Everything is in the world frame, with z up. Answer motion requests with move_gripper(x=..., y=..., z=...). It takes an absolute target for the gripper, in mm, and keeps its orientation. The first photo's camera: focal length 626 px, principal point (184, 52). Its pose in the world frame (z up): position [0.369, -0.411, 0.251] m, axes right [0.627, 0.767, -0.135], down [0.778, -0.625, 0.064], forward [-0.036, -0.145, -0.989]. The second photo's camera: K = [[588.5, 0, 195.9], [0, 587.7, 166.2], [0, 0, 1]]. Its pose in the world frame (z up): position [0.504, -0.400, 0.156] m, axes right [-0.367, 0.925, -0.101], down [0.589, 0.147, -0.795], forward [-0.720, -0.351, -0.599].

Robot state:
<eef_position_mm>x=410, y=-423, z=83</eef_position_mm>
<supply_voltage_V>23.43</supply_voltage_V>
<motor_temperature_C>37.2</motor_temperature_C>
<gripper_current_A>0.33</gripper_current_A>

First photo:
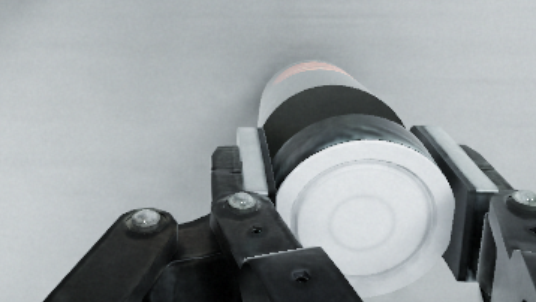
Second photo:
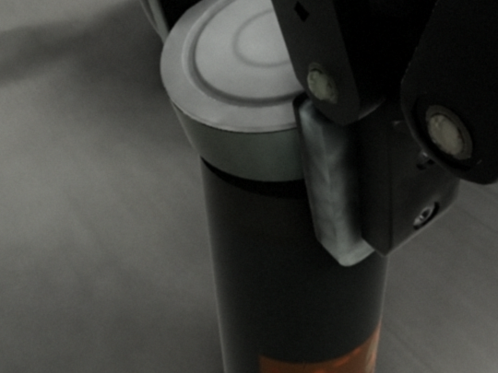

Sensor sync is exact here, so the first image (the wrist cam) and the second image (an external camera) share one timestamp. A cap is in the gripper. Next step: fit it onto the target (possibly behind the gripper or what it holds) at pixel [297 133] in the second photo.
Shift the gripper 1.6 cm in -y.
move_gripper(x=410, y=-439, z=83)
